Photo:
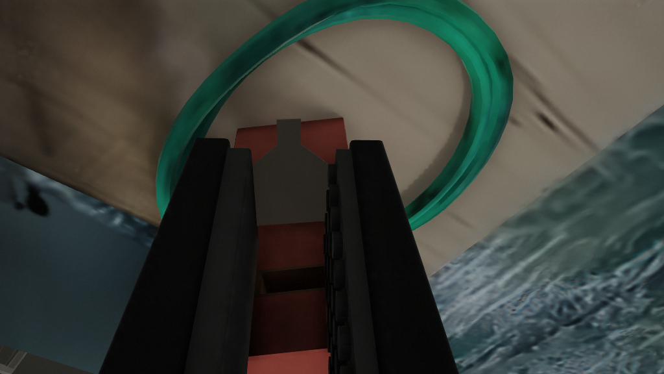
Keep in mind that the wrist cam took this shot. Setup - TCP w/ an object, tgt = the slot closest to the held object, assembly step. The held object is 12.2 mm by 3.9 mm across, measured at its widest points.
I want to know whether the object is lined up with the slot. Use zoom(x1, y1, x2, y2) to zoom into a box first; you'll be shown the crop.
zoom(180, 60, 430, 310)
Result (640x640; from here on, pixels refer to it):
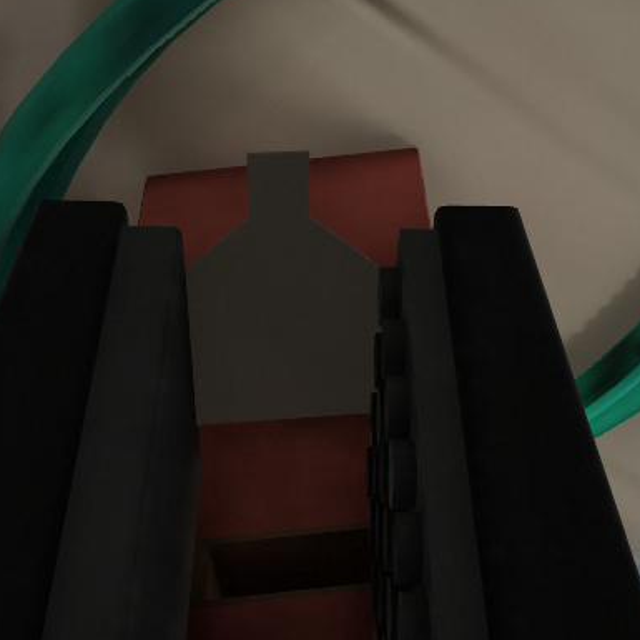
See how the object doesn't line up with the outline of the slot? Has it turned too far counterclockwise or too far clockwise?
counterclockwise
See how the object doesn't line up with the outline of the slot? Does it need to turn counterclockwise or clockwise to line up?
clockwise
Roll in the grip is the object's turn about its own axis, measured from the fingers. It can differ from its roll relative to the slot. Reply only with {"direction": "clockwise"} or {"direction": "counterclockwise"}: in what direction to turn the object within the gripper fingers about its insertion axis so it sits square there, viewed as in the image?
{"direction": "clockwise"}
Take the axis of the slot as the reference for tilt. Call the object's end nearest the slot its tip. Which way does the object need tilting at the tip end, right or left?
Right
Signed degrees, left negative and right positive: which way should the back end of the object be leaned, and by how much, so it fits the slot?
-8°
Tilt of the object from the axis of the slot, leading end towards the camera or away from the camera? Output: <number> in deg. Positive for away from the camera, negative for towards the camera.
2
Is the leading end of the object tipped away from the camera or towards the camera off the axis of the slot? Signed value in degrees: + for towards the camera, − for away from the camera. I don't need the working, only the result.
-2
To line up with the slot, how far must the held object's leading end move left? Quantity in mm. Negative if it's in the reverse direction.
0.3
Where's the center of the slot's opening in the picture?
(303, 561)
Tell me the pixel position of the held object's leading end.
(282, 438)
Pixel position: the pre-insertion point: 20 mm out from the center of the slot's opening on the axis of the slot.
(257, 333)
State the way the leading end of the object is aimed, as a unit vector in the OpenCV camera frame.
[-0.05, 0.76, 0.64]
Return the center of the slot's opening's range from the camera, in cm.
7.9 cm
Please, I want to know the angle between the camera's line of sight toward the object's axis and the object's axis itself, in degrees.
44
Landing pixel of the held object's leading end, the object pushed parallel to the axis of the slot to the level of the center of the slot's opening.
(307, 560)
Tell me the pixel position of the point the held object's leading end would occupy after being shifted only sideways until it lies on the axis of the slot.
(278, 439)
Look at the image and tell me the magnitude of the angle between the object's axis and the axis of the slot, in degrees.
8
